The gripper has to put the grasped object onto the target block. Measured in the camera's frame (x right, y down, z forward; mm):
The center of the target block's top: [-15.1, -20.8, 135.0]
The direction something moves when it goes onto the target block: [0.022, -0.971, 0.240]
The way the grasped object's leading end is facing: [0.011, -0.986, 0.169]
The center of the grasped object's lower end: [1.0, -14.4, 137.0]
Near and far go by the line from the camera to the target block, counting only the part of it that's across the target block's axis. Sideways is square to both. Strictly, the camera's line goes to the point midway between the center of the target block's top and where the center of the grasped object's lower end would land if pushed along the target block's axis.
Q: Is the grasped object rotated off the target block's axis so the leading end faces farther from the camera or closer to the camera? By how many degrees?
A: Closer, 4°

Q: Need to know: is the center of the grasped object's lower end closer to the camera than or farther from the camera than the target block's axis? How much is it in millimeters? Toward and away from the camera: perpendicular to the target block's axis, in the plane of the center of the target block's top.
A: Farther, 2.4 mm

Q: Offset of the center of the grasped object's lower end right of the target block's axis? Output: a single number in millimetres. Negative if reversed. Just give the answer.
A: 16.4

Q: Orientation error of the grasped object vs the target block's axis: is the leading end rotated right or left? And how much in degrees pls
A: Left, 1°
